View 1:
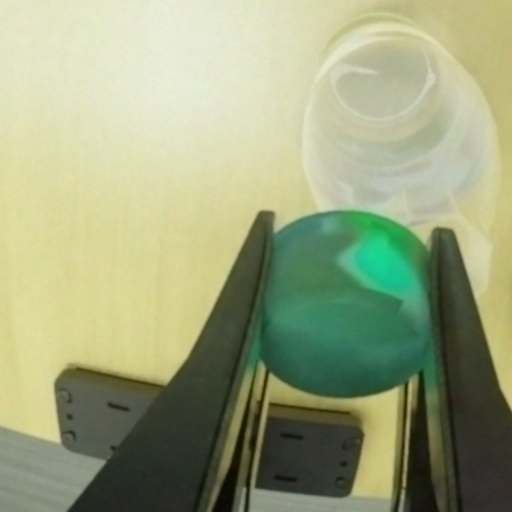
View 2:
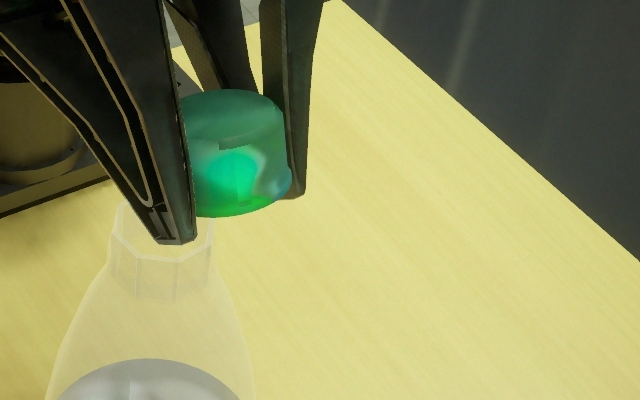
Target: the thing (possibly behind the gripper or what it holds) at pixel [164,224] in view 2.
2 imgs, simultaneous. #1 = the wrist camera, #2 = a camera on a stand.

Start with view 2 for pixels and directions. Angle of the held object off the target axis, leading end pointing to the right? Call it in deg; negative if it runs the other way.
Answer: 11.4

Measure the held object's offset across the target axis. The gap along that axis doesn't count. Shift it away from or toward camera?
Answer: Toward

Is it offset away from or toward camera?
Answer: Away

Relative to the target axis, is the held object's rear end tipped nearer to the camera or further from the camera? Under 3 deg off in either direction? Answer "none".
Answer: Further

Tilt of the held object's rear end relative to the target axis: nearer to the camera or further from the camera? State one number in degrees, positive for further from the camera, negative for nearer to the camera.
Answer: 14.8
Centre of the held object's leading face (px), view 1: (345, 274)
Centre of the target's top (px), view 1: (430, 268)
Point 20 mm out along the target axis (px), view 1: (443, 323)
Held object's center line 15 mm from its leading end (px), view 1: (342, 338)
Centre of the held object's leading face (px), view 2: (225, 183)
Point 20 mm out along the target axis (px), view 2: (169, 162)
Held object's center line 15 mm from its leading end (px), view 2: (218, 127)
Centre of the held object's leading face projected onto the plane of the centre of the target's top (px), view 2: (223, 201)
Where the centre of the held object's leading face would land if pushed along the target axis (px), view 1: (345, 260)

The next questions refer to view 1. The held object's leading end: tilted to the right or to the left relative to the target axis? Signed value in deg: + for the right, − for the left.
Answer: 3.8

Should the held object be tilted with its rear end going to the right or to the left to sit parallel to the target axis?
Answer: Right

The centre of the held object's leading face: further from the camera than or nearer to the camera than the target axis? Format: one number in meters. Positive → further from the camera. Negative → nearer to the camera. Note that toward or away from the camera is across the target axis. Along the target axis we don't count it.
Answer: -0.004

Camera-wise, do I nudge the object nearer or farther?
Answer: farther
